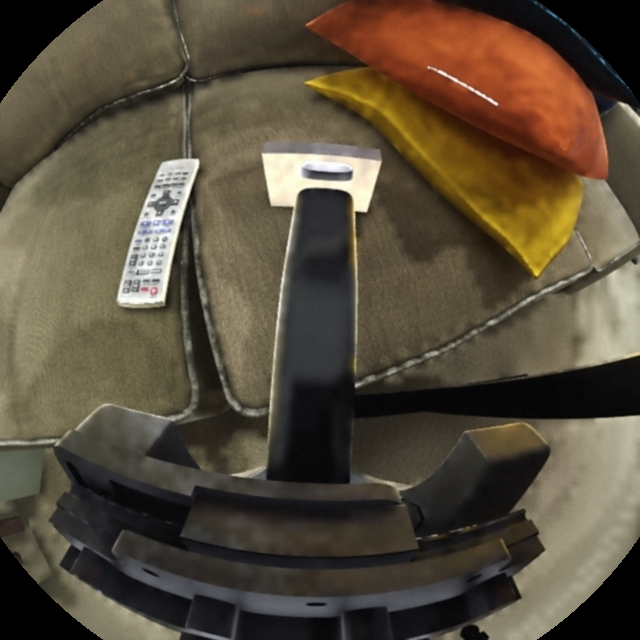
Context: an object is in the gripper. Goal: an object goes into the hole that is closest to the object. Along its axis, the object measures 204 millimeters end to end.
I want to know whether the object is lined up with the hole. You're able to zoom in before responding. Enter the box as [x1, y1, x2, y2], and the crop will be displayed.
[110, 80, 470, 440]
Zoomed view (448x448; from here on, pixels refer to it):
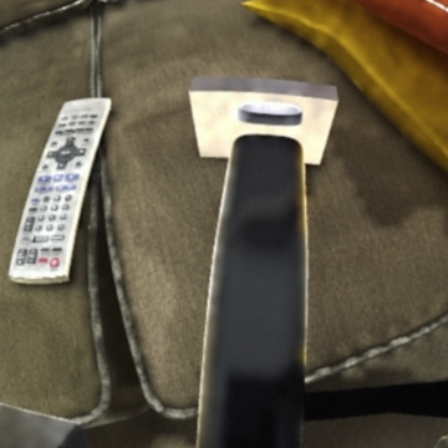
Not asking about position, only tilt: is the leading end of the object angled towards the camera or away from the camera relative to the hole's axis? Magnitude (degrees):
1.5° towards
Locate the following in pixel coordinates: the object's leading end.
(268, 142)
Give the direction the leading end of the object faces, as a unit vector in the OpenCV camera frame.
[0.06, -0.97, 0.25]
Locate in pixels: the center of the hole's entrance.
(270, 114)
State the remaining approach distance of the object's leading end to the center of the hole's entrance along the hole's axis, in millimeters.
33.7 mm
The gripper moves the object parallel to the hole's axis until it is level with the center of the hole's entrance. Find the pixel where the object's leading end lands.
(270, 106)
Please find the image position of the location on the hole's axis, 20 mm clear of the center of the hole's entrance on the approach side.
(268, 134)
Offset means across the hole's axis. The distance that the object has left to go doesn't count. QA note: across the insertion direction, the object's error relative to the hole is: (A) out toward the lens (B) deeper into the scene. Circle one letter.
A
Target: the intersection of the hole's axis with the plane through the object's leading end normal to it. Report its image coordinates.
(267, 150)
